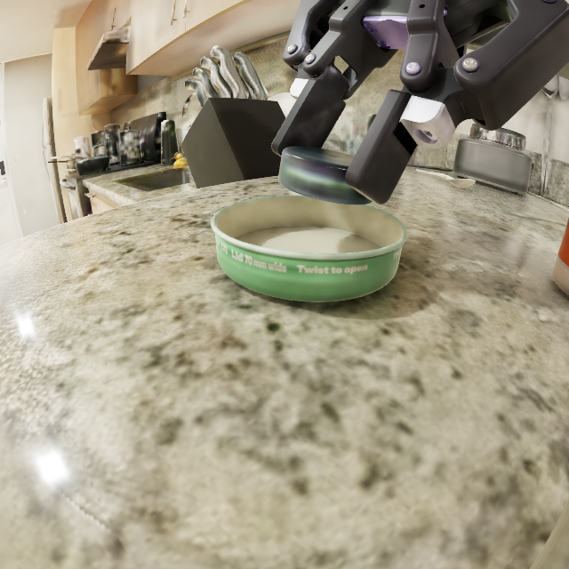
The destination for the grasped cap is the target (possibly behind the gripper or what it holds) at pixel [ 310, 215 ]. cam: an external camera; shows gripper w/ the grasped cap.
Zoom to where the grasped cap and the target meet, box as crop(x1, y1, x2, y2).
crop(110, 50, 450, 390)
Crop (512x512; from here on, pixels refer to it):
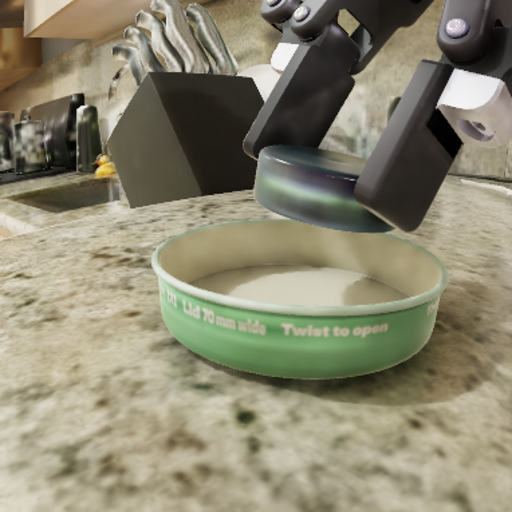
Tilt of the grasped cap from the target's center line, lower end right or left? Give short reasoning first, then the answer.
Lower end at (326, 207)
10 mm back along its center line: (333, 172)
If it were straight, that would be at (328, 171)
The difference has a component of 4.8 px right
At about 3.77 px/mm, that's 4.8 / 3.77 = 1.3 mm
Its tail end leans asin(1.3 / 10) = 7° that way, so its lower end points left
So: Left
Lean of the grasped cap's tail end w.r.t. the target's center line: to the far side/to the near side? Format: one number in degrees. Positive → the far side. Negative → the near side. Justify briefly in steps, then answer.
If it were straight, the grasped cap would be seen about 80° from end-on
It's seen about 76° from end-on
Its tail end leans 80 - 76 = 4° to the near side, so its lower end points to the far side
So: -4
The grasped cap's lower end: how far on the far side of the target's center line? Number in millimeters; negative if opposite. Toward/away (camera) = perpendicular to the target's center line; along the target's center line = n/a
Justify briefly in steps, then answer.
Lower end at (326, 207), target at (301, 249)
Gap along the axis ≈ 8.6 mm
Pushed straight in, it lands at (324, 237)
Its miss has a component of 13.7 px to the far side
Scale that way ≈ 0.97 px/mm
Offset = 13.7 / 0.97 = 14.1 mm
So: 14.1
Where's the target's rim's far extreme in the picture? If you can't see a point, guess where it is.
(305, 220)
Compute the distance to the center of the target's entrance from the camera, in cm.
11.1 cm
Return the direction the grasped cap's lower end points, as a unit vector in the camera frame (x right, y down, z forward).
[-0.14, 0.81, 0.56]
